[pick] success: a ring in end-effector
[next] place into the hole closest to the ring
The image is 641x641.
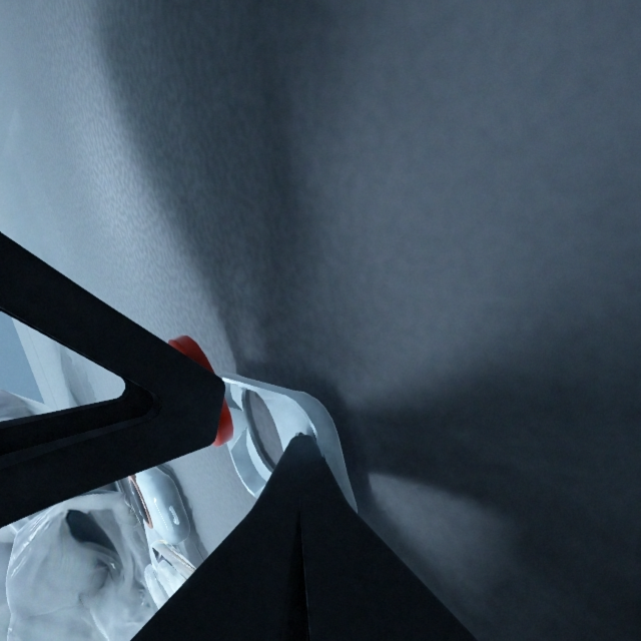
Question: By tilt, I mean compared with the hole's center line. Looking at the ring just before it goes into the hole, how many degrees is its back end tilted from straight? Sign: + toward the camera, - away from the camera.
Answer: -2°

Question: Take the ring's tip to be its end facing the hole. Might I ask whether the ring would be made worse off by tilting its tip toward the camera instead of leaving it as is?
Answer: Yes

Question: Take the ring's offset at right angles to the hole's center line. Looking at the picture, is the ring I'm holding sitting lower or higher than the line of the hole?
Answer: higher

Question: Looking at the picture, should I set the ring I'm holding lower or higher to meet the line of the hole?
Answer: lower

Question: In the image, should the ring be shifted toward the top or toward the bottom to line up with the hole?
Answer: Toward the bottom

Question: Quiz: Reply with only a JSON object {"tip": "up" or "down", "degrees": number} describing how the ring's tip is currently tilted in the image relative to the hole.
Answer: {"tip": "up", "degrees": 3}

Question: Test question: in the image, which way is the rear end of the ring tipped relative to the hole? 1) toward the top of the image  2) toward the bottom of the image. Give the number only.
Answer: 2

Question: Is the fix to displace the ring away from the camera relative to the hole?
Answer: No

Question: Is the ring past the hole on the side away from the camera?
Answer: Yes
